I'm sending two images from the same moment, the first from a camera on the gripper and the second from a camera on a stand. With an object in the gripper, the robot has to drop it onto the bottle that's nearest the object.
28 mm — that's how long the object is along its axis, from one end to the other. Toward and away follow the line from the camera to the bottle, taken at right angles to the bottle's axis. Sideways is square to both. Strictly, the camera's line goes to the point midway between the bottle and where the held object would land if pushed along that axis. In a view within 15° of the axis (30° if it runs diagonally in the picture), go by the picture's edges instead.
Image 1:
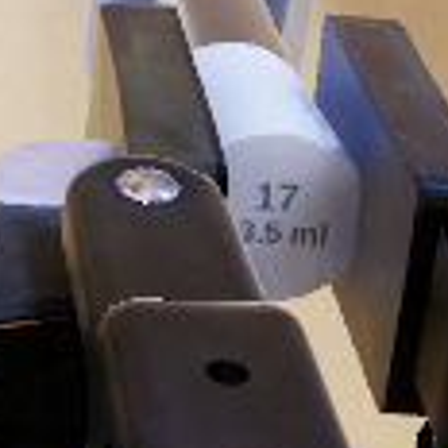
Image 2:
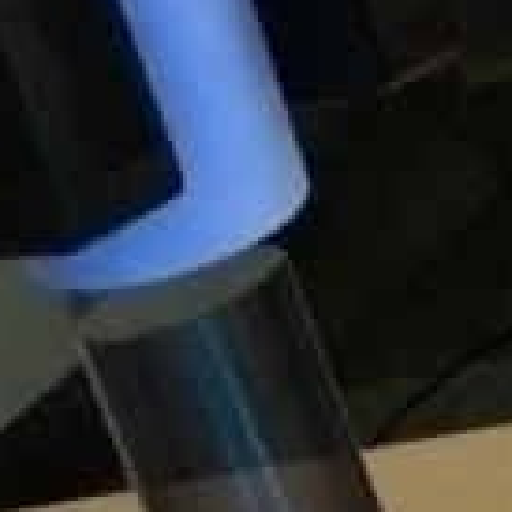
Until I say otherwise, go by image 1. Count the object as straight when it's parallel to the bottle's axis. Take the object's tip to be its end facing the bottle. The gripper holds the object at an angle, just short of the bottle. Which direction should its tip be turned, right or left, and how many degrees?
Right, 3 degrees
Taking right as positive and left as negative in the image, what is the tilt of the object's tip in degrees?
-3°
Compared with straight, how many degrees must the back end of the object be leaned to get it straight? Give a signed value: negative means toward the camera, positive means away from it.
+6°
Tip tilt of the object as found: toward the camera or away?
As found, the tip is tilted 6° away from the camera.
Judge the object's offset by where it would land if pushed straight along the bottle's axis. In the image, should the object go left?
No
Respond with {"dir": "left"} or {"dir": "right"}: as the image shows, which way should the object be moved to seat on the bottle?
{"dir": "right"}
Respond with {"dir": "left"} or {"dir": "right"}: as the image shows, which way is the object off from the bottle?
{"dir": "left"}
